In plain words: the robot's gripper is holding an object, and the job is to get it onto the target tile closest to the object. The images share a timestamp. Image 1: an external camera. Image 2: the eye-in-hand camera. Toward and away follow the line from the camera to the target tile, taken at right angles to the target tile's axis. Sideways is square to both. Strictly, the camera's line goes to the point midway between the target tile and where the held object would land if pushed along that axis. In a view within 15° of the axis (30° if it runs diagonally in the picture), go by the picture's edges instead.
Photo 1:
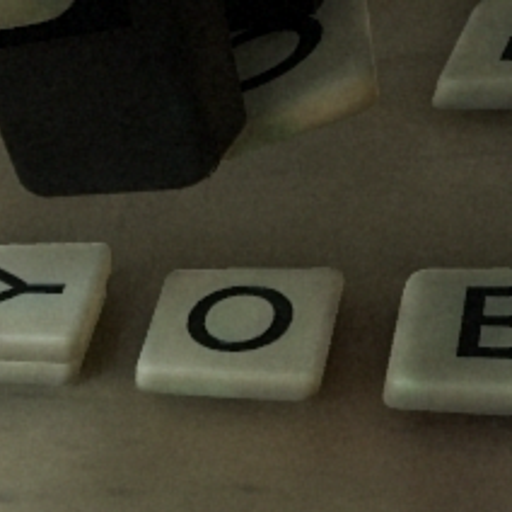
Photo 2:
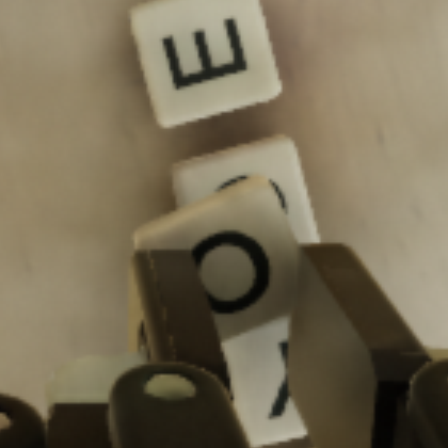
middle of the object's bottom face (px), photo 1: [259, 95]
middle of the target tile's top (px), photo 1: [239, 317]
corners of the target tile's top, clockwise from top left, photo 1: [167, 265], [348, 263], [323, 377], [133, 369]
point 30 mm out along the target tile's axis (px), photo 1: [272, 87]
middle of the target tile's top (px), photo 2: [246, 211]
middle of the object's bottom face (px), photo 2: [222, 259]
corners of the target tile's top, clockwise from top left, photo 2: [168, 167], [293, 133], [324, 255], [200, 287]
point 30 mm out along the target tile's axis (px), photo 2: [271, 241]
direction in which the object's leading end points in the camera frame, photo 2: [-0.02, -0.38, 0.93]
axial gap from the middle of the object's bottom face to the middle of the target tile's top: 0.0252 m
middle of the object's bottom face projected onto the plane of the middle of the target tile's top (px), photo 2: [207, 232]
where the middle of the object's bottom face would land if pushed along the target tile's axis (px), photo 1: [233, 281]

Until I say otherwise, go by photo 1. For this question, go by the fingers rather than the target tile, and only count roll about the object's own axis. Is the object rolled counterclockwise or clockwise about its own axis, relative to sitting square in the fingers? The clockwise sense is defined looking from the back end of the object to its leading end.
counterclockwise

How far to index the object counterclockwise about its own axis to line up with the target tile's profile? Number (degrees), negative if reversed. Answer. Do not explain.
-9.7

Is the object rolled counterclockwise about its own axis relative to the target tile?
yes

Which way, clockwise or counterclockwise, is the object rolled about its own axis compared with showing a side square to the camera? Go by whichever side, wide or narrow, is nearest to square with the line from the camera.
clockwise

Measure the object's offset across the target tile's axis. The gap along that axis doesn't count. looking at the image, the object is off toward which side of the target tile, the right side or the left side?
the left side

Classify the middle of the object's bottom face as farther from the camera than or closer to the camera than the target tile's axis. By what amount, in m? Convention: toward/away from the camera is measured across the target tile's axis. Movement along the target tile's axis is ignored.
0.0065 m farther

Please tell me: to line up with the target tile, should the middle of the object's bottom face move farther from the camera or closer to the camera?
closer

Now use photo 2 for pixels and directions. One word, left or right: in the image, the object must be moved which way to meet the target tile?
right

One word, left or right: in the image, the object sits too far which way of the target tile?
left
